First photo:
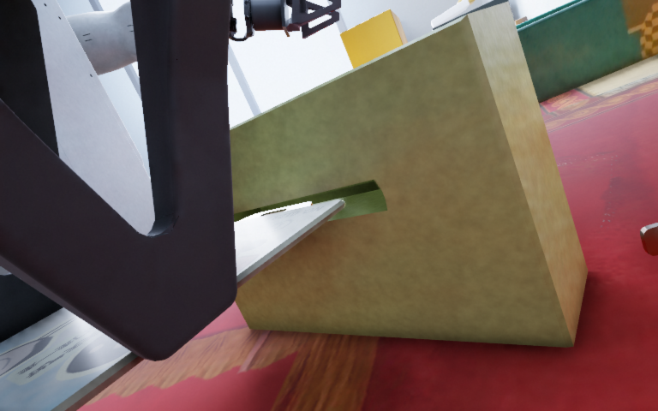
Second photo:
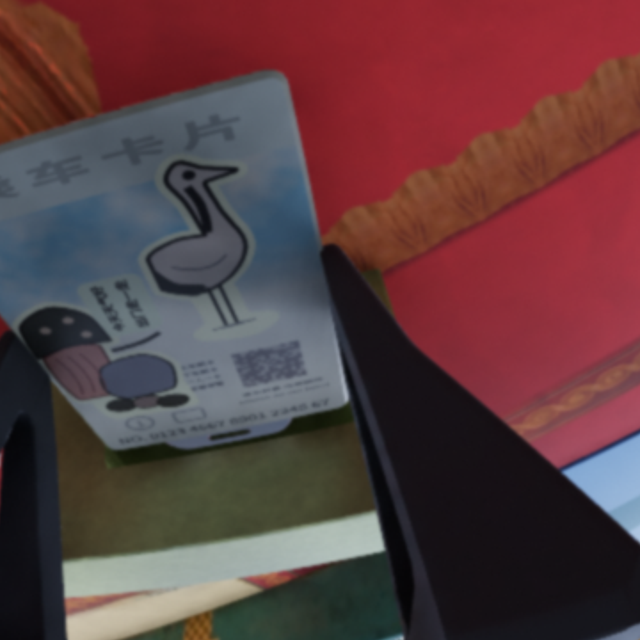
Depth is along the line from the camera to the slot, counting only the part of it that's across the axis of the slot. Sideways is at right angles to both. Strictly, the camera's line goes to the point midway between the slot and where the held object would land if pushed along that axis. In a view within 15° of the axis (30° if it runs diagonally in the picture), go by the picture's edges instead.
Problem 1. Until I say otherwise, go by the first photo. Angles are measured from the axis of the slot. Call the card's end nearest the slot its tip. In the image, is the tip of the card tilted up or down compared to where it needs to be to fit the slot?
down
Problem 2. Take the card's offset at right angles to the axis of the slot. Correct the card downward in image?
Yes
